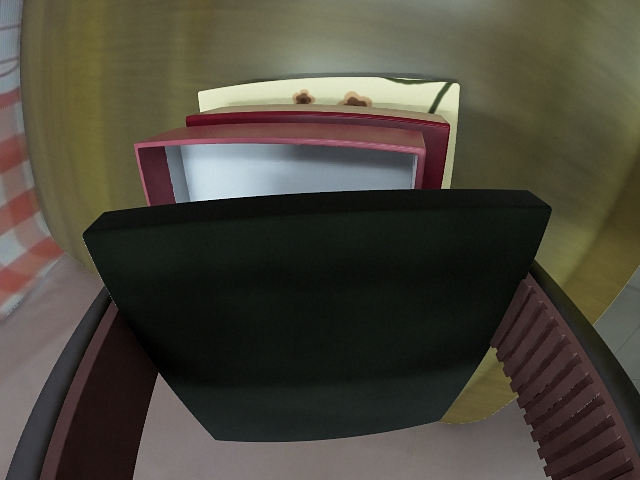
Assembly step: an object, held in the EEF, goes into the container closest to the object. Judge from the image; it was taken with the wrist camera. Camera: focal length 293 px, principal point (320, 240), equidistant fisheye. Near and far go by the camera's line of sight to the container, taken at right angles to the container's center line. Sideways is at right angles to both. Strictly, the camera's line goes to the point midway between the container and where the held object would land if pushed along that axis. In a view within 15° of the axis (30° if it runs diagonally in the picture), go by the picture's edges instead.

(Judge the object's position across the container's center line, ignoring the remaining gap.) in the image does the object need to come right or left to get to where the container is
left
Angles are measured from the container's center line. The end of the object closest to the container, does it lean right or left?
It leans left.
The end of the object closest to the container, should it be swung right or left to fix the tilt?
It should be swung right.
